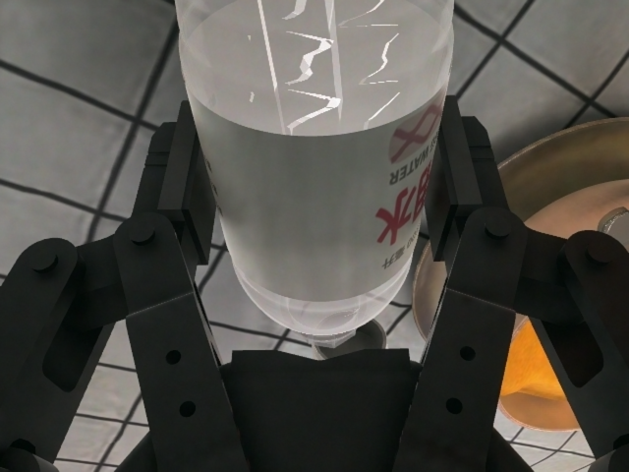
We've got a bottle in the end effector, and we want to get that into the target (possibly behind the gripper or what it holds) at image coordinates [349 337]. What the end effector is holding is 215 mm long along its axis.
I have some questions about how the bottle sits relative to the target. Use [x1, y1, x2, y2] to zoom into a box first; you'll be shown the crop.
[160, 80, 500, 420]
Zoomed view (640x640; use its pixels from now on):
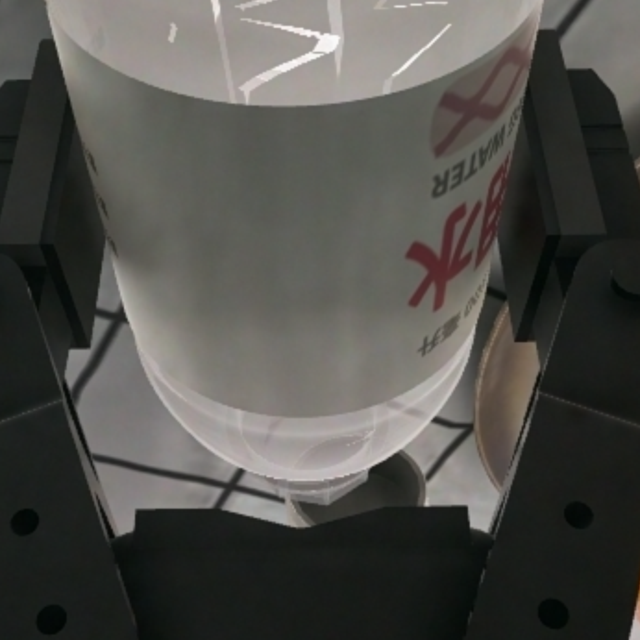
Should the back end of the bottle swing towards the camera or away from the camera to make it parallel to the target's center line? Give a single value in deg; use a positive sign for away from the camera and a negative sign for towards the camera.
13
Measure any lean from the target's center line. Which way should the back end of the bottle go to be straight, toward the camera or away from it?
Away from the camera, by 13°.
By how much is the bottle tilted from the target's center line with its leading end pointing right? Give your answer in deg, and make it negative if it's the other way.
0
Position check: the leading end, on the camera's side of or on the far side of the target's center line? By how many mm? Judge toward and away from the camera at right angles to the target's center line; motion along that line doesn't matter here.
Camera's side, 0.7 mm
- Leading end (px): [313, 450]
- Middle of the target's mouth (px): [357, 485]
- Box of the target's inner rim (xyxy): [295, 440, 419, 536]
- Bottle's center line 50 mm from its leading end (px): [310, 293]
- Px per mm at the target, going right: 4.8
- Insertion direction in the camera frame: [0.02, 0.78, 0.62]
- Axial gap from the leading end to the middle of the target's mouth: 11.1 mm
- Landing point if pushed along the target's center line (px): [313, 487]
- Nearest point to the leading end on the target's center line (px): [358, 449]
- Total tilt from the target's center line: 13 deg
